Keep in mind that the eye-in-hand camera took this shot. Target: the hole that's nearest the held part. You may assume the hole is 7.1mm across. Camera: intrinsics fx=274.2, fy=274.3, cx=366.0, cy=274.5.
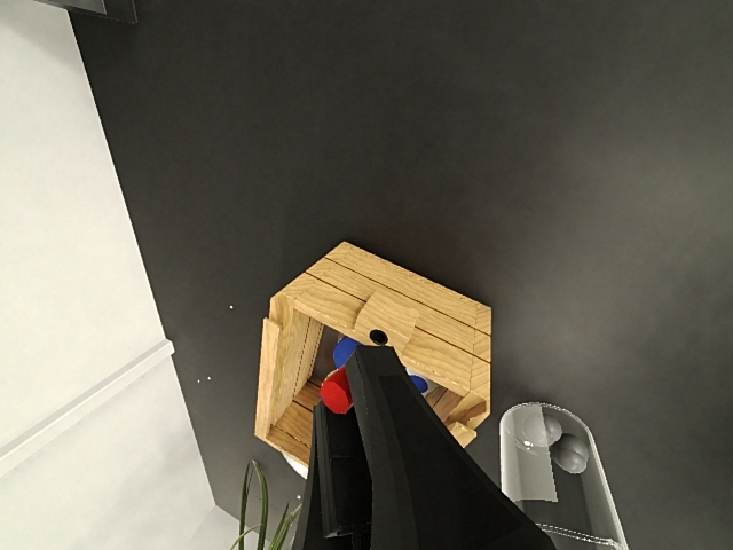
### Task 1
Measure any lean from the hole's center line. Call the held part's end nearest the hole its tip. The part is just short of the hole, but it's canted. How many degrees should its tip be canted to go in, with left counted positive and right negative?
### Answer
+13°
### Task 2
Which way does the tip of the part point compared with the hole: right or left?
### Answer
Right
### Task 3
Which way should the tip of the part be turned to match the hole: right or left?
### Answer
Left
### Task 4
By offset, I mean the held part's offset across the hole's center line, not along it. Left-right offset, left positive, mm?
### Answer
-6.5 mm
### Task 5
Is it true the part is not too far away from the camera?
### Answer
No
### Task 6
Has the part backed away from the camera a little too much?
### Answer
Yes
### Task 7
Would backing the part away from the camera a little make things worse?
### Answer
Yes
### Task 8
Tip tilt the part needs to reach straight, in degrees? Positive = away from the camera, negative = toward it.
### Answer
-7°
